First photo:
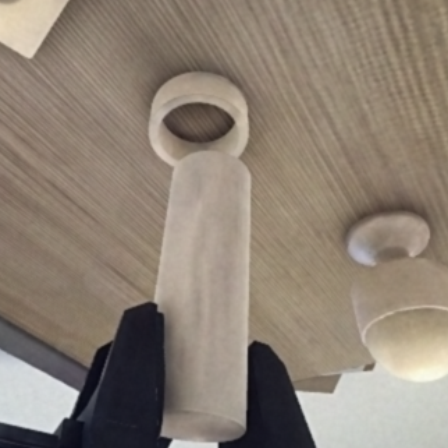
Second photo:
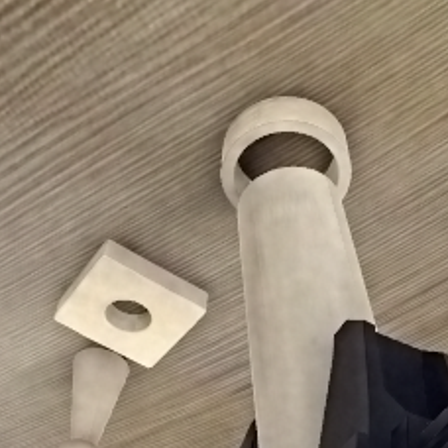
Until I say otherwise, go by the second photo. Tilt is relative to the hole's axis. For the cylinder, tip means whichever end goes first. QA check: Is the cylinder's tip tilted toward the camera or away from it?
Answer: The tip is tilted 3° toward the camera.

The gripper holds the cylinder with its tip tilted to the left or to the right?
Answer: The tip is tilted to the left.

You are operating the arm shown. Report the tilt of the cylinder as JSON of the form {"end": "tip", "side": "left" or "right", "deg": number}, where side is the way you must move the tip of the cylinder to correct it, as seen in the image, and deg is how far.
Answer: {"end": "tip", "side": "right", "deg": 5}

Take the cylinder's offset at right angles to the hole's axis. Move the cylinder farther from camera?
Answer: Yes
